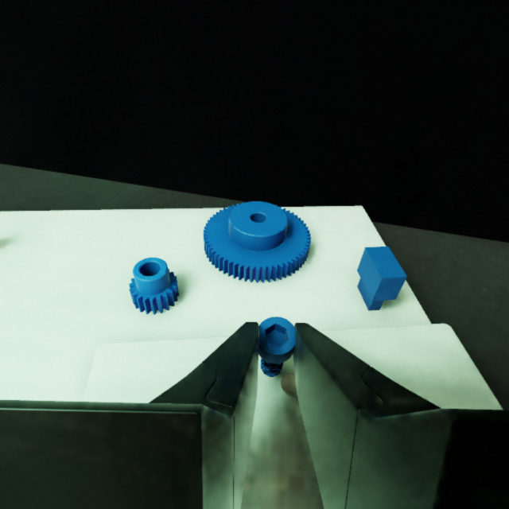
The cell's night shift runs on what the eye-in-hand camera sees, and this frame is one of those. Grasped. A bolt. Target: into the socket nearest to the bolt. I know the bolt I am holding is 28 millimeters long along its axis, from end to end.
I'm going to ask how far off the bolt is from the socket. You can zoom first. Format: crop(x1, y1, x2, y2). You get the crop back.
crop(220, 280, 360, 420)
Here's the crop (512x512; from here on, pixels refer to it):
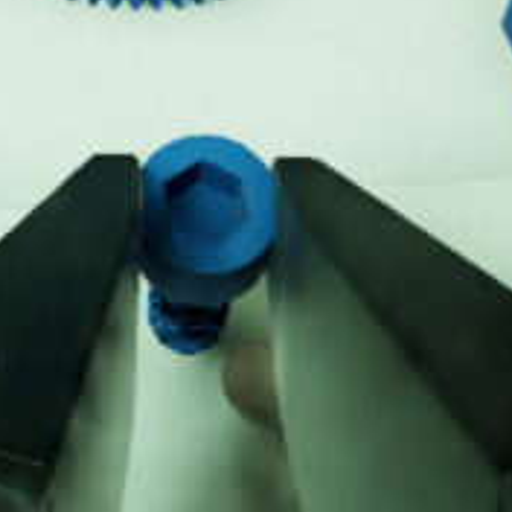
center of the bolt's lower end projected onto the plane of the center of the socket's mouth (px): [182, 335]
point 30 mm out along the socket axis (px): [312, 210]
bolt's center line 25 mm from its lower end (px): [204, 216]
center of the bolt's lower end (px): [186, 314]
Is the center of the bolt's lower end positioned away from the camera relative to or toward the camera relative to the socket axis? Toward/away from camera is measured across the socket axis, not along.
away
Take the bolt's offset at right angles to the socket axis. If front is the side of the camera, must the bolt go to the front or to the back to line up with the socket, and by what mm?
To the front, 2.4 mm.
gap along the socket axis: 4.3 mm
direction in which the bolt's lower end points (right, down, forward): [-0.02, 0.60, 0.80]
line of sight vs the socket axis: 28 degrees
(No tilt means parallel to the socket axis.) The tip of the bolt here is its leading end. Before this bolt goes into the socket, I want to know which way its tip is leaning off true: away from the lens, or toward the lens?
Away from the lens
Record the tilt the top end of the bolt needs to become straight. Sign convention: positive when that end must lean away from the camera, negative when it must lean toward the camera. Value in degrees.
11°
